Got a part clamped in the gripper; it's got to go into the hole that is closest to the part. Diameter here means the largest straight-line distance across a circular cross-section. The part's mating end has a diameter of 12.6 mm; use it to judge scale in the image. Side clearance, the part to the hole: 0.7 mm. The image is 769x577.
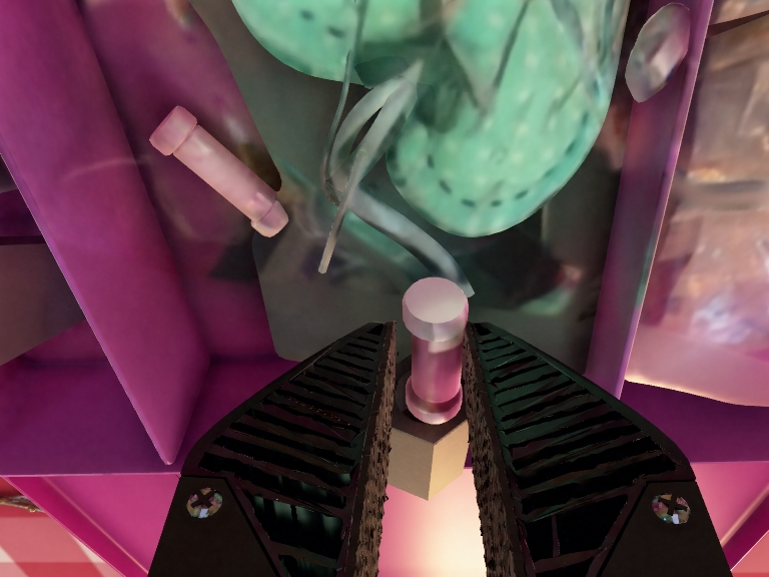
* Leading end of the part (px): (433, 401)
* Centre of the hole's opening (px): (425, 394)
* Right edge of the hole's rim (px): (456, 397)
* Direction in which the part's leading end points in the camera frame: [0.00, 0.65, 0.76]
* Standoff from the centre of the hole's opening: 1.3 mm
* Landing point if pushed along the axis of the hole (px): (433, 404)
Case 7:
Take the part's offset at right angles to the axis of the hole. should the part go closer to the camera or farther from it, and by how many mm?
farther from the camera, 2.2 mm
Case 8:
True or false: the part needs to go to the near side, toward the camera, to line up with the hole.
False
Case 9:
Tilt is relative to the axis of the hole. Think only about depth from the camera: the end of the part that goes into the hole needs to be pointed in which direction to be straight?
Away from the camera
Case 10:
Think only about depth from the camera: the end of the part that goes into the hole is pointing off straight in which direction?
Toward the camera
